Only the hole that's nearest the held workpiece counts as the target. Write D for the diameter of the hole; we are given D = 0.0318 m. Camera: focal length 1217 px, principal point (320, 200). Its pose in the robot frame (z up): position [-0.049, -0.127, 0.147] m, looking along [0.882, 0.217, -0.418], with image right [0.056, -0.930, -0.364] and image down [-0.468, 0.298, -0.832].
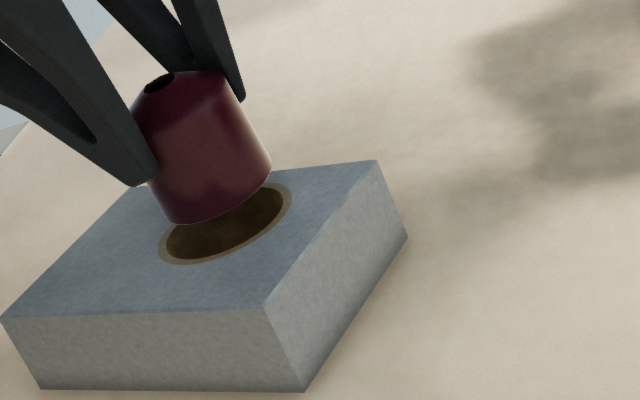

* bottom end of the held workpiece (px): (218, 188)
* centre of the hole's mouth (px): (224, 222)
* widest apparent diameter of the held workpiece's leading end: 120 px
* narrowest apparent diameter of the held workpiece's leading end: 48 px
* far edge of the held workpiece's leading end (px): (208, 167)
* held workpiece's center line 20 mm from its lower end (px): (181, 123)
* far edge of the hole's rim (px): (213, 199)
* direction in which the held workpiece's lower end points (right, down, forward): [0.41, 0.79, 0.45]
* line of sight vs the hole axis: 66 deg
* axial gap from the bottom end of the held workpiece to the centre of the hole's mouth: 6.1 mm
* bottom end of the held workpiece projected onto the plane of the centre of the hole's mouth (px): (228, 208)

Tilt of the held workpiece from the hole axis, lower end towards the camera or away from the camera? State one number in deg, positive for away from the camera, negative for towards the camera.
2

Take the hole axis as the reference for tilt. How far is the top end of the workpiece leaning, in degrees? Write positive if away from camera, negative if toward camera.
-2°

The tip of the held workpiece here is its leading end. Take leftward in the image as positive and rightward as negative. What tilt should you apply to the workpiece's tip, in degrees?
4°

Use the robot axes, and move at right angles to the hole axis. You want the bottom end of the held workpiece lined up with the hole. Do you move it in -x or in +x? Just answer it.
-x

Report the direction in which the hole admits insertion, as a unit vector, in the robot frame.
[0.00, 0.00, -1.00]

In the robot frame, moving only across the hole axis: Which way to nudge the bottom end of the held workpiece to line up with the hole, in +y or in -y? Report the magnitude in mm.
+y, 0.1 mm

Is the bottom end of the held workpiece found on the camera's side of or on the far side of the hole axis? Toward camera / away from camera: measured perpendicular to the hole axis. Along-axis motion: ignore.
far side

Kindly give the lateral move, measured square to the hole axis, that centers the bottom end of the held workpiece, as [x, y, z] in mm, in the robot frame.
[-7.3, 0.1, 0.0]
